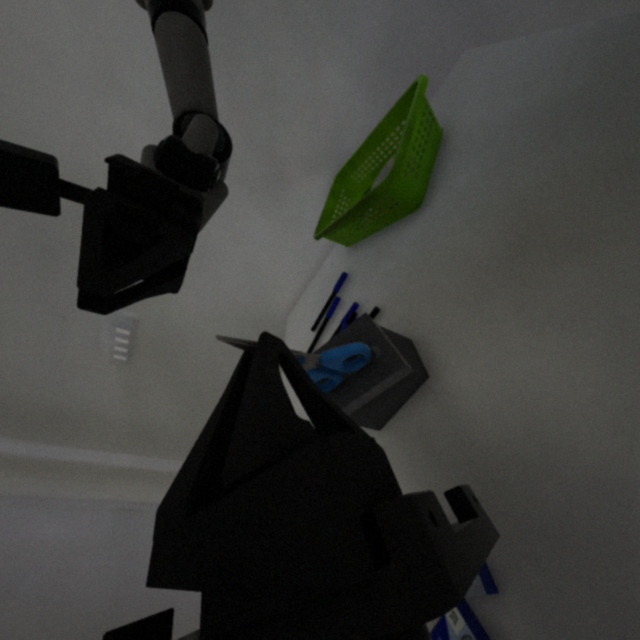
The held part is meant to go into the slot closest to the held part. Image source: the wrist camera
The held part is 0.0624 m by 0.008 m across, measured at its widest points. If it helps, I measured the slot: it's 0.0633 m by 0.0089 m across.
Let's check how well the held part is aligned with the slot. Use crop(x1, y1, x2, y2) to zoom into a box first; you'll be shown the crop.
crop(140, 250, 390, 500)
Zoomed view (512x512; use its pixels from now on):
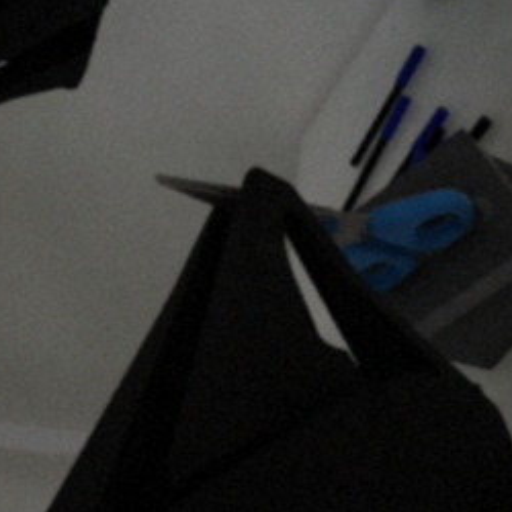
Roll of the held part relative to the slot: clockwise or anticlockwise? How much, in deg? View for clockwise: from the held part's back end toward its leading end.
0 degrees
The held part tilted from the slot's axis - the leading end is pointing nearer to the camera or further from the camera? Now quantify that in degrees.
Nearer, 5 degrees
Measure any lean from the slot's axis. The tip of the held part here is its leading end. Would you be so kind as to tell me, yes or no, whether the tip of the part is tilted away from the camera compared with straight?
No
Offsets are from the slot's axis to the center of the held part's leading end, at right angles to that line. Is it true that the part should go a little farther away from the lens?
Yes
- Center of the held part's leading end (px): (425, 251)
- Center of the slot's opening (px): (421, 251)
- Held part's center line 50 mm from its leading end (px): (362, 234)
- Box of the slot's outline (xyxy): [364, 202, 482, 297]
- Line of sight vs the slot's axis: 22 degrees
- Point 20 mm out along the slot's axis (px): (402, 246)
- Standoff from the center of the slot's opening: 4 mm
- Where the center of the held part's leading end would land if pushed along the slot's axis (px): (428, 252)
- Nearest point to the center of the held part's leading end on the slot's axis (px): (417, 250)
